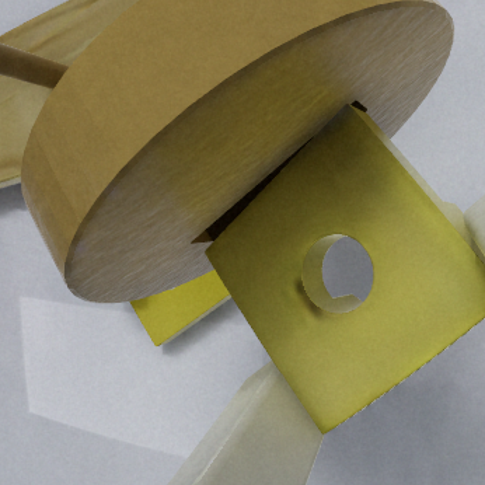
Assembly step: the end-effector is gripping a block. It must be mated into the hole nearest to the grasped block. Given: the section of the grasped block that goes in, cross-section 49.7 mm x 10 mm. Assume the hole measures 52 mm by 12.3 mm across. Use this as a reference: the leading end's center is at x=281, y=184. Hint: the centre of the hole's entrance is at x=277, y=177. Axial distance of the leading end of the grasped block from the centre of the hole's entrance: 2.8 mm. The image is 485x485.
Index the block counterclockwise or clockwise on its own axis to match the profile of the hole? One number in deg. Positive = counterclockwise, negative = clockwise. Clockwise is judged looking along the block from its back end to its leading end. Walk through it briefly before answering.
Across its leading end, its midline runs from x=215, y=252 to x=356, y=106
Matched to the hole, that would run from x=208, y=251 to x=361, y=110
So it's rolled about 7° counterclockwise
=> -7
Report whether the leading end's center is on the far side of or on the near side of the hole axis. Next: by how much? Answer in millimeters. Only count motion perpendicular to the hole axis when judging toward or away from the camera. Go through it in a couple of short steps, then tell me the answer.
Leading end at x=281, y=184, hole at x=277, y=177
Gap along the axis ≈ 2.8 mm
Pushed straight in, it lands at x=274, y=175
Its miss has a component of 3.6 px to the near side
Scale that way ≈ 1.21 px/mm
Offset = 3.6 / 1.21 = 3.0 mm
=> Near side, 3.0 mm
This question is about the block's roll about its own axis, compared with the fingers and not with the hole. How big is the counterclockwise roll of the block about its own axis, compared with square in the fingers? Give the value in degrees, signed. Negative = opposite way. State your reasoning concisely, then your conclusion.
Across its leading end, its midline runs from x=215, y=252 to x=356, y=106
Square in the fingers, that would run from x=207, y=251 to x=362, y=111
So it's rolled about 8° counterclockwise
=> 8
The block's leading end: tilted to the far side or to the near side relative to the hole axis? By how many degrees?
Far side, 10 degrees
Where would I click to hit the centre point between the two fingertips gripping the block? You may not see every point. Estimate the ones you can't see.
x=397, y=309
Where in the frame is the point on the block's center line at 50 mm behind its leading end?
x=415, y=366
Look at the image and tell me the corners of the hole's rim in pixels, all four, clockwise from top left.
x=189, y=243, x=355, y=99, x=368, y=109, x=213, y=241
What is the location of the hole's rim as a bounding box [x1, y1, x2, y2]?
[189, 99, 368, 243]
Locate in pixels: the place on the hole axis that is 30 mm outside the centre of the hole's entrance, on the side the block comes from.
x=354, y=281
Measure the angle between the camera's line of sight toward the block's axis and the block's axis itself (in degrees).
65 degrees
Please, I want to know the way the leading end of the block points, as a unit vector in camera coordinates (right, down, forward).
[-0.55, -0.72, 0.42]
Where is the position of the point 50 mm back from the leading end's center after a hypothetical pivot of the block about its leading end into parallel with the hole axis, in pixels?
x=414, y=363
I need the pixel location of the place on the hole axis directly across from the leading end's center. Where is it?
x=284, y=186
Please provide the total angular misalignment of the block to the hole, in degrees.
10 degrees
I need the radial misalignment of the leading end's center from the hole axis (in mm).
2.9 mm
